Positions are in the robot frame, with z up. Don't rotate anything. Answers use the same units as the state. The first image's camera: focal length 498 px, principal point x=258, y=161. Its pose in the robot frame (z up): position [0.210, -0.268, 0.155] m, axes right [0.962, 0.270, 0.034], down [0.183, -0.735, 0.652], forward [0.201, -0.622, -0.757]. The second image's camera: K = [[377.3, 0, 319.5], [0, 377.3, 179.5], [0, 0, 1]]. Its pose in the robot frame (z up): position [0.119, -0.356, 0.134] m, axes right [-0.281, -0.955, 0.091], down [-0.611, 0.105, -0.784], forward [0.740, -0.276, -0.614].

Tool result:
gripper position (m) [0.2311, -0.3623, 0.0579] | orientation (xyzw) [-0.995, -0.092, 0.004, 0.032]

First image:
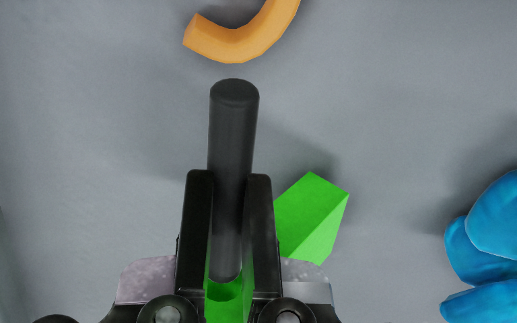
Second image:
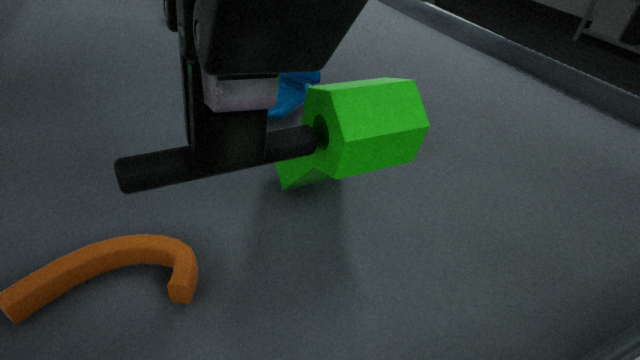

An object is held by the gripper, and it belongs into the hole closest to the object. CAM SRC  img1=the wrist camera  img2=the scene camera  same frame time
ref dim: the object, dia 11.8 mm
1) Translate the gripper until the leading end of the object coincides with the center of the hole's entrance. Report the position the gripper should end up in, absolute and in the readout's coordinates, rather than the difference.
[0.2315, -0.3656, 0.0601]
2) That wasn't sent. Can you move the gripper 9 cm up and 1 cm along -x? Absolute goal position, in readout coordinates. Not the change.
[0.2211, -0.3623, 0.1479]
